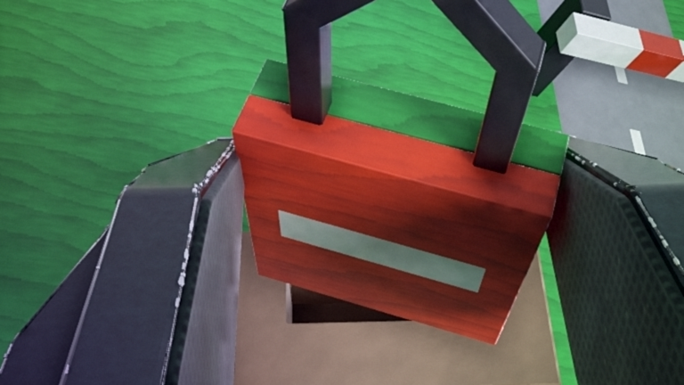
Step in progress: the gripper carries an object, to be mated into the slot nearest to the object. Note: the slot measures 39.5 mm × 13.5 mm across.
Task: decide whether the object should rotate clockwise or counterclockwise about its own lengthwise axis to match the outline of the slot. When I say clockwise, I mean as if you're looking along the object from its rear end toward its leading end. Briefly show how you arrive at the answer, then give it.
Across its leading end, its midline runs from [270, 242] to [503, 310]
Matched to the slot, that would run from [262, 278] to [505, 273]
So it's rolled about 19° clockwise
So: counterclockwise
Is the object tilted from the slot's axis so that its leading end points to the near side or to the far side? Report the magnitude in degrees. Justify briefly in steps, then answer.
Leading end at [384, 276]
50 mm back along its center line: [407, 64]
If it were straight, that would be at [408, 69]
The difference has a component of 4.6 px to the far side
At about 7.41 px/mm, that's 4.6 / 7.41 = 0.6 mm
Its rear end leans asin(0.6 / 50) = 1° that way, so its leading end points to the near side
So: 1° to the near side
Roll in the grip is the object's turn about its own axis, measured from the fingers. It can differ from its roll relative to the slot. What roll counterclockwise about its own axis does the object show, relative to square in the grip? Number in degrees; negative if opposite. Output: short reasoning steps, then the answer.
Across its leading end, its midline runs from [270, 242] to [503, 310]
Square in the fingers, that would run from [262, 278] to [505, 273]
So it's rolled about 19° clockwise
So: -19
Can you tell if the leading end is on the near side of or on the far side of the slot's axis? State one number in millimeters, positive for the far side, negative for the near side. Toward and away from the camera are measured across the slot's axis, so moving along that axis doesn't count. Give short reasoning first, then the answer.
Leading end at [384, 276], slot at [394, 286]
Gap along the axis ≈ 20.8 mm
Pushed straight in, it lands at [378, 326]
Its miss has a component of 41.4 px to the near side
Scale that way ≈ 5.12 px/mm
Offset = 41.4 / 5.12 = 8.1 mm
So: -8.1
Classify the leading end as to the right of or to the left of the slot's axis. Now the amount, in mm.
1.9 mm left
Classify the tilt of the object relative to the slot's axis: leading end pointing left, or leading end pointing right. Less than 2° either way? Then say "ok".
ok
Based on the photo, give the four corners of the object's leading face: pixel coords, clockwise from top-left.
[283, 212], [511, 277], [495, 346], [256, 275]
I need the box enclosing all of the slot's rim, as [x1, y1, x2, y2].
[285, 251, 506, 323]
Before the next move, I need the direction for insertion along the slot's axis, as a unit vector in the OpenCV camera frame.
[-0.01, 0.52, 0.86]
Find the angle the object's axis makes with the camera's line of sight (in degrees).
26
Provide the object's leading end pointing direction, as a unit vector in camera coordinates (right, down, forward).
[-0.01, 0.53, 0.85]
